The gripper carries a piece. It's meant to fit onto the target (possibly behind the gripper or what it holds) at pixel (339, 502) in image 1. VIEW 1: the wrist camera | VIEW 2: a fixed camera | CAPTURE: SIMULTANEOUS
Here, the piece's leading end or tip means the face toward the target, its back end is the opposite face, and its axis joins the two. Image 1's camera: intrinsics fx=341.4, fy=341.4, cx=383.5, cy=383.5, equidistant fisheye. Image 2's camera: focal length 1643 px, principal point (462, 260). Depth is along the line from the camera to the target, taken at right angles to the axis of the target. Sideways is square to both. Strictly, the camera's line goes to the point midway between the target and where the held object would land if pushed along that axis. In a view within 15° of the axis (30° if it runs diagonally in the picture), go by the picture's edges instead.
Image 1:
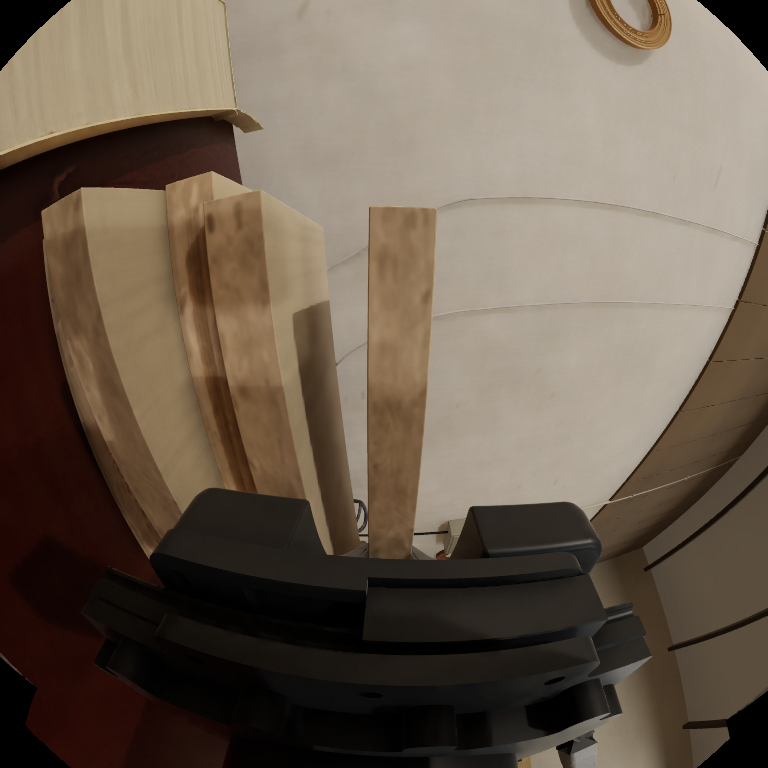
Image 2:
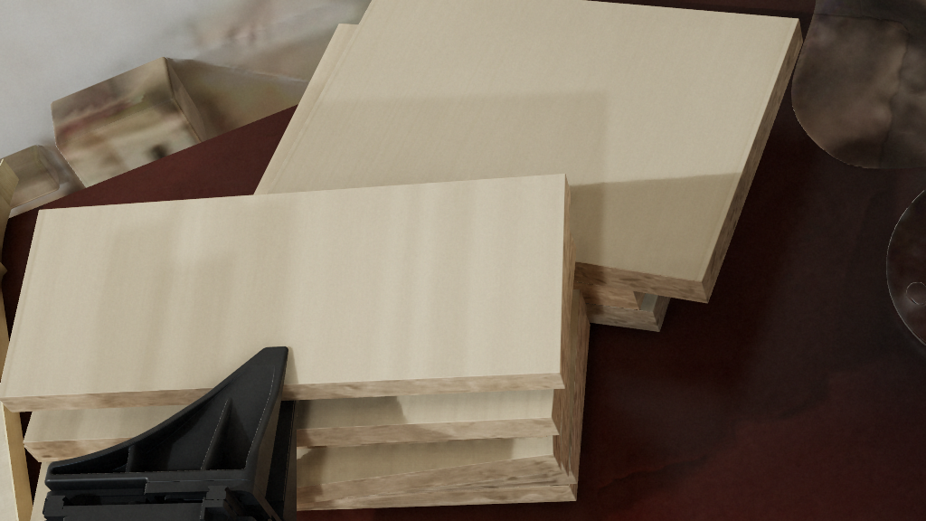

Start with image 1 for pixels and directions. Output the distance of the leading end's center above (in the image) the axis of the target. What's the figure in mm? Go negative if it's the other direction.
0.5

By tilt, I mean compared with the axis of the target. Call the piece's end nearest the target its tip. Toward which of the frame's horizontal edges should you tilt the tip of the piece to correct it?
Toward the bottom edge

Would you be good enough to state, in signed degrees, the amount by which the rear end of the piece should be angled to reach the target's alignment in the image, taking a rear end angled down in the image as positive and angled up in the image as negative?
-7°

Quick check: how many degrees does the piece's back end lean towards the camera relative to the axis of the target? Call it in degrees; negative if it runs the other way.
1

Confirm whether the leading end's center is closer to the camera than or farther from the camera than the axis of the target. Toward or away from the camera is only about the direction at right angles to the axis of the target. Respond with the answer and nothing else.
farther

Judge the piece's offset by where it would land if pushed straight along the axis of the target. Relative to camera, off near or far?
Far

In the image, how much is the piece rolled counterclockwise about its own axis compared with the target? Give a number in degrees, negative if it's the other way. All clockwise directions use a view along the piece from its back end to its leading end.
2

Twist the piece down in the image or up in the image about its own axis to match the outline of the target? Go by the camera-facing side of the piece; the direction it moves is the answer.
up
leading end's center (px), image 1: (378, 499)
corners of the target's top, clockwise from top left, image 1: (260, 187), (323, 226), (365, 577), (365, 690)
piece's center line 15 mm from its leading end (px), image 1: (405, 501)
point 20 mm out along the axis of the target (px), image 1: (377, 500)
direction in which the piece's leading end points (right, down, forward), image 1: [-1.00, -0.04, 0.05]
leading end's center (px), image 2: (291, 302)
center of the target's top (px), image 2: (293, 336)
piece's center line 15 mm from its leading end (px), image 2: (282, 286)
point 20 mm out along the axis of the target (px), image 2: (278, 314)
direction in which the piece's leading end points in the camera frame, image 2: [0.20, 0.51, 0.83]
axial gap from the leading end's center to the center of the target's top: 19.9 mm
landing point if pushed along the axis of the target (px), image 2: (305, 324)
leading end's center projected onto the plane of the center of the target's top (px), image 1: (342, 501)

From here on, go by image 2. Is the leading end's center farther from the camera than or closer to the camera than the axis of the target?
farther

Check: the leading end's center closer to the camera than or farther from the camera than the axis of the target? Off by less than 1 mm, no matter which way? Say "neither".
farther
